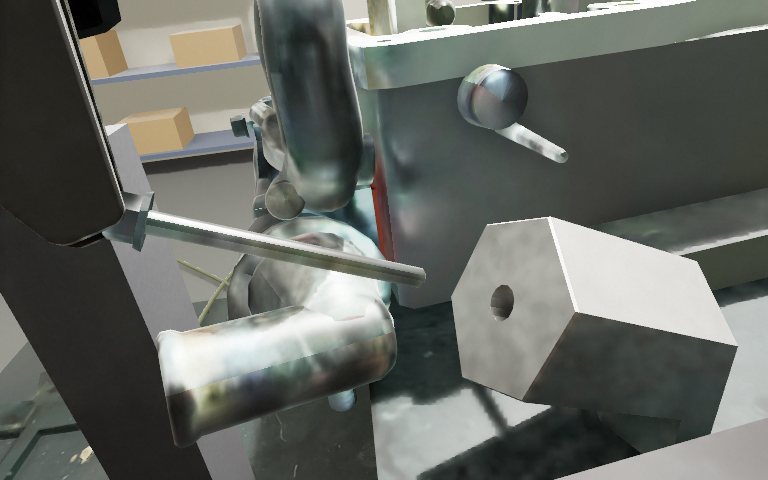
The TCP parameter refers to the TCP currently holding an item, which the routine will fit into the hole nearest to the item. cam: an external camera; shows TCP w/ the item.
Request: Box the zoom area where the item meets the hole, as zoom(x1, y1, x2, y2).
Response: zoom(290, 150, 600, 460)
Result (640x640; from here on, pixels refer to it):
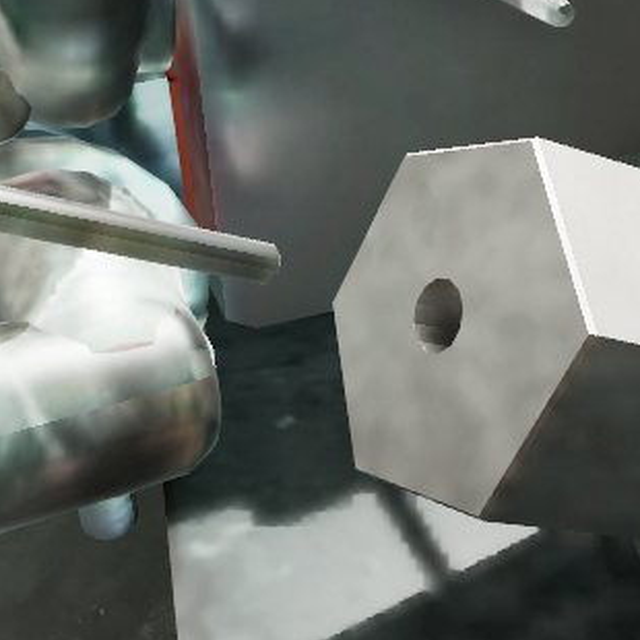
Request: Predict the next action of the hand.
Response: Move the item 1.7 mm toward the bottom of the picture. Then slide it straight in.
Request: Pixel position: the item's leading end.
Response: (272,265)
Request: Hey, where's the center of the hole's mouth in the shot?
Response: (437,315)
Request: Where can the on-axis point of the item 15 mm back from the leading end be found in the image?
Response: (139,238)
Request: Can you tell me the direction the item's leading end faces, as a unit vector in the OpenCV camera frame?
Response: [0.90, 0.21, 0.38]
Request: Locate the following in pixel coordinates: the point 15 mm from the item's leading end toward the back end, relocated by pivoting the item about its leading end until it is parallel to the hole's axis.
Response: (140,237)
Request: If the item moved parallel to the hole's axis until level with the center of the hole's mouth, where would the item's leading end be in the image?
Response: (438,300)
